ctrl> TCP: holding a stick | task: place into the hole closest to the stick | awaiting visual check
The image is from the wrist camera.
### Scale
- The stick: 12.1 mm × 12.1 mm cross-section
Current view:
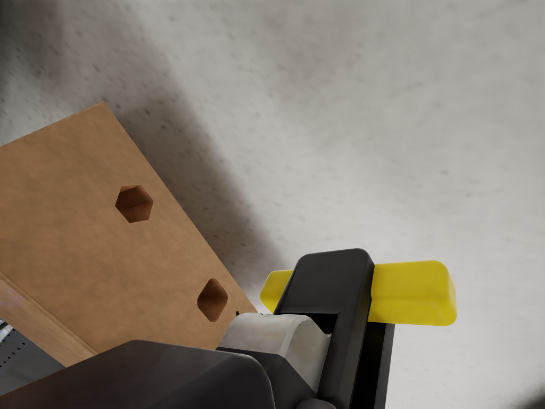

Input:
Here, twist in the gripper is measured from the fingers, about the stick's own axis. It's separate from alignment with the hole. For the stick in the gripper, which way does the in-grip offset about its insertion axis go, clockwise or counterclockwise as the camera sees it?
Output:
counterclockwise

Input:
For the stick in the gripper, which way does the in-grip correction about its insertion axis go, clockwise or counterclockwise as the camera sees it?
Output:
clockwise

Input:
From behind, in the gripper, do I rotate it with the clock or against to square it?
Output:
with

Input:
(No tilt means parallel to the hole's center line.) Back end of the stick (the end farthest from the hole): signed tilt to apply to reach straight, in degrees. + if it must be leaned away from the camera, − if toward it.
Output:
6°

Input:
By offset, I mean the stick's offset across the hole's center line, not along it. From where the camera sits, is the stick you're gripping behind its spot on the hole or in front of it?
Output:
In front

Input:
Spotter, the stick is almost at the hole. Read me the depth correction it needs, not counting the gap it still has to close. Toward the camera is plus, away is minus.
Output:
-8.2 mm

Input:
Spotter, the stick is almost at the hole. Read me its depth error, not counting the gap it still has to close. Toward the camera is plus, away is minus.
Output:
+8.2 mm

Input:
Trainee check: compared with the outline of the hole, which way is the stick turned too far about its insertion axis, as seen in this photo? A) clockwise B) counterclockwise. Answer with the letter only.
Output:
B

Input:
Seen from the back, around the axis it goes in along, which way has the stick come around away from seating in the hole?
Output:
Counterclockwise

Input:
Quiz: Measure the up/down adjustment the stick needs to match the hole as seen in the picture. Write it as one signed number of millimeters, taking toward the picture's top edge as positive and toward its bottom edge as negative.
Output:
-2.0 mm

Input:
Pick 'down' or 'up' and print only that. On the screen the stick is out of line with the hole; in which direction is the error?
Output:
up

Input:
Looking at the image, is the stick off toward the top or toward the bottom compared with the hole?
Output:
It's off toward the top of the image.
